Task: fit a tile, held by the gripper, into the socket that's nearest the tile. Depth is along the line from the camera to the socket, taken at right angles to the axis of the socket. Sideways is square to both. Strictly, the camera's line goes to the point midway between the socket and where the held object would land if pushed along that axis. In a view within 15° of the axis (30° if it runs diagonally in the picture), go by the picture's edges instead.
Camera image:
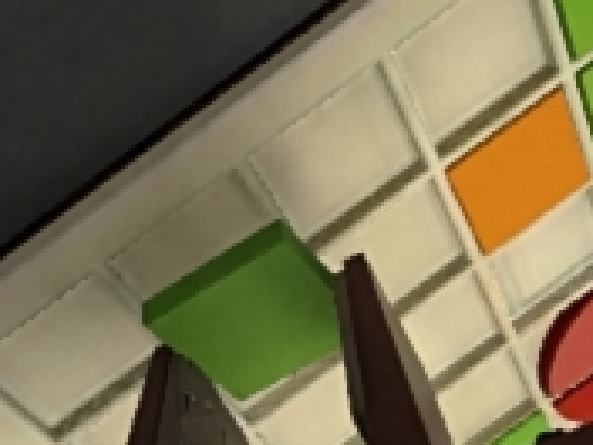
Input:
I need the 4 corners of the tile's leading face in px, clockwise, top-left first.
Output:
(138, 304), (279, 216), (367, 309), (235, 384)
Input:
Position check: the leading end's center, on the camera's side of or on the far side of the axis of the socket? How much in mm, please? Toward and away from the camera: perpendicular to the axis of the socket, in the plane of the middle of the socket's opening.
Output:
camera's side, 3.5 mm
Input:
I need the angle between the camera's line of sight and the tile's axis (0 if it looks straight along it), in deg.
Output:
47°
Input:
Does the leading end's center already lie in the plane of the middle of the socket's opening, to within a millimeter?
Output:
no
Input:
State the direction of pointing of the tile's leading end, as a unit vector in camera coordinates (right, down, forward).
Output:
[-0.14, -0.70, 0.70]
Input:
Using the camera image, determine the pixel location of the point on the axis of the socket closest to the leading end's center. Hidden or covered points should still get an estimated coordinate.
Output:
(251, 329)
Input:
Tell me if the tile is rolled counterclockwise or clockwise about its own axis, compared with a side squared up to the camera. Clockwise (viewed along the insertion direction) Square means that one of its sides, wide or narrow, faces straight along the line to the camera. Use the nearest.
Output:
counterclockwise
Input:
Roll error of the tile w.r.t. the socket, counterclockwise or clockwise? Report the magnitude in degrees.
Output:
counterclockwise, 9°
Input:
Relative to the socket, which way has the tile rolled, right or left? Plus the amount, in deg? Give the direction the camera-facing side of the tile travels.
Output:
left, 9°
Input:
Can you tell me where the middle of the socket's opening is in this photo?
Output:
(207, 262)
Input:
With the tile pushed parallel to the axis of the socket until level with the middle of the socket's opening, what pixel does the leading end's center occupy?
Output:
(211, 241)
